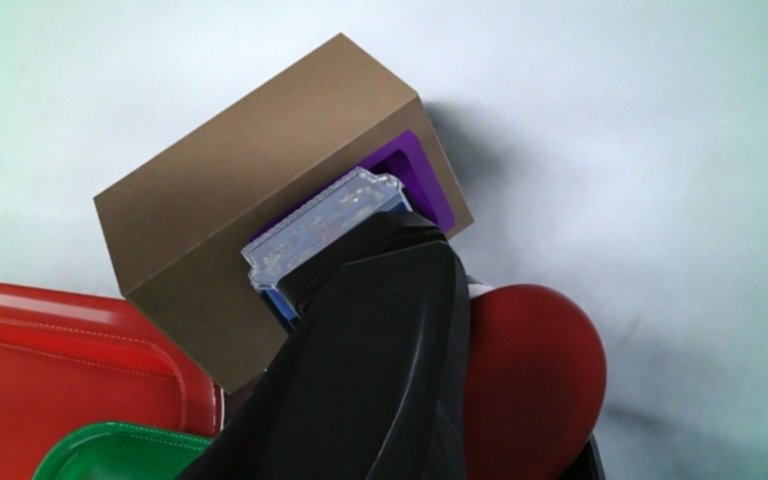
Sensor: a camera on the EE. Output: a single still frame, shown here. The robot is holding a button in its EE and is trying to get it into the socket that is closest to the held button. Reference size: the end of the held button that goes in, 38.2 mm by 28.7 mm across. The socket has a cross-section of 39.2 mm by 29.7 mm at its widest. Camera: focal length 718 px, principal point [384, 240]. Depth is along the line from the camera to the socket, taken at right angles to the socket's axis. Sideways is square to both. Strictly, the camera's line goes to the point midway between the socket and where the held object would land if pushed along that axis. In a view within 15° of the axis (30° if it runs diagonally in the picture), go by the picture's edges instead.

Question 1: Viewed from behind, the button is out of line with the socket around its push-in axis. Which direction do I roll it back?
Counterclockwise

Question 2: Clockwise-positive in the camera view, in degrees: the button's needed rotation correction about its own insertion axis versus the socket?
-2°

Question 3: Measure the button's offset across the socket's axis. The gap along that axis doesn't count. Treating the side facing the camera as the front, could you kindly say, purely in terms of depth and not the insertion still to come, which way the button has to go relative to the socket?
Toward the back

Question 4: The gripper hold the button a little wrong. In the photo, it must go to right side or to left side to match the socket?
Right side

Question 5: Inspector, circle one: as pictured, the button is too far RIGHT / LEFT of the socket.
Left

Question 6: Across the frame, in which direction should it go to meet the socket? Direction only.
right

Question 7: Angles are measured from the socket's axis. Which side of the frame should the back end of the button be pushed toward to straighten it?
Left

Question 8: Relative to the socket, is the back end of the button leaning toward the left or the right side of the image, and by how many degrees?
Toward the right side, 7 degrees

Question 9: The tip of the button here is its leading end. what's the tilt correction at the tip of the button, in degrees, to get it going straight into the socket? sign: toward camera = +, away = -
+12°

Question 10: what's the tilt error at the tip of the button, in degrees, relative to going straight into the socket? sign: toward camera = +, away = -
-12°

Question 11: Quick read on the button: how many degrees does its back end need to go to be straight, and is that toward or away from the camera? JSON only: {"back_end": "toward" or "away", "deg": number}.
{"back_end": "away", "deg": 12}

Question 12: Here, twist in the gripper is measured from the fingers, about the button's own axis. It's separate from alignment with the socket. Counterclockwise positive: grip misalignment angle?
-7°

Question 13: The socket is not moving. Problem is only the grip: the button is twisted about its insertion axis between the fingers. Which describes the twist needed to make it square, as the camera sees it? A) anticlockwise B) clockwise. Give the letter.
A

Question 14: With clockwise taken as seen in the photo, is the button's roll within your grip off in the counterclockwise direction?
No
